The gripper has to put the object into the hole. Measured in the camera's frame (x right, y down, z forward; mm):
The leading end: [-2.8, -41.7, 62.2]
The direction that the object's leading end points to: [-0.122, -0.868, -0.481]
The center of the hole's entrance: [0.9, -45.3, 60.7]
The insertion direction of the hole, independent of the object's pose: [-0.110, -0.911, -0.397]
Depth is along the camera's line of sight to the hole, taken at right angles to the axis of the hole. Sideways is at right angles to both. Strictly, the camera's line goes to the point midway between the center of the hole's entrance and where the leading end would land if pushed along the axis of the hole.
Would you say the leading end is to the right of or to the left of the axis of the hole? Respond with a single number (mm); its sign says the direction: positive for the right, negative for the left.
-4.2
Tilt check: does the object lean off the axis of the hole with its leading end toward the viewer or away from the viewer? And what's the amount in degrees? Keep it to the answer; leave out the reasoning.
Toward, 5.4°
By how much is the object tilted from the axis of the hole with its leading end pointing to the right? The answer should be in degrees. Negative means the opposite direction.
-0.7
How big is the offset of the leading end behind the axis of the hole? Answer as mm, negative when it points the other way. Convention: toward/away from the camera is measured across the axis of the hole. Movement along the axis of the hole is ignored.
-0.1
